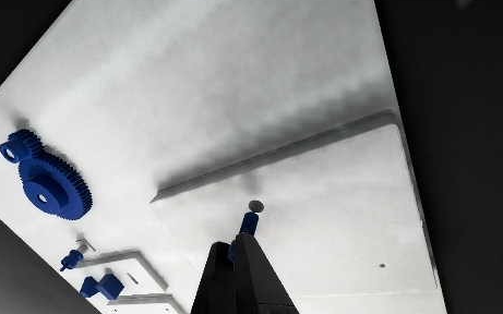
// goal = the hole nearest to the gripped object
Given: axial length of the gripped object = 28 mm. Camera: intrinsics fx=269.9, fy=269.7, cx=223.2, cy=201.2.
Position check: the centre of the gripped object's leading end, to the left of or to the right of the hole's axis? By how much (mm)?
Left, 0.3 mm

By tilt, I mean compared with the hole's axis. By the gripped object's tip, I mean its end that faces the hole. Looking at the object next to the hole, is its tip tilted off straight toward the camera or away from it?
Its tip is tilted off toward the camera.

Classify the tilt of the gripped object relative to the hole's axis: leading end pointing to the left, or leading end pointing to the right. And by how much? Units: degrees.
Left, 4°

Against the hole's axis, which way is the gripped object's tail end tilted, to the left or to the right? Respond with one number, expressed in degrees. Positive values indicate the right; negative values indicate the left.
4
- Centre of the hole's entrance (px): [256, 206]
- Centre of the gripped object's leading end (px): [251, 216]
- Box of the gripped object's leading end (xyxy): [244, 211, 259, 220]
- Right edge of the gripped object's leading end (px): [258, 218]
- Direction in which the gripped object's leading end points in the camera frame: [0.28, -0.72, 0.64]
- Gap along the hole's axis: 9.0 mm
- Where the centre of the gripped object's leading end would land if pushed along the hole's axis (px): [255, 206]
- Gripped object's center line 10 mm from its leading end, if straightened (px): [247, 227]
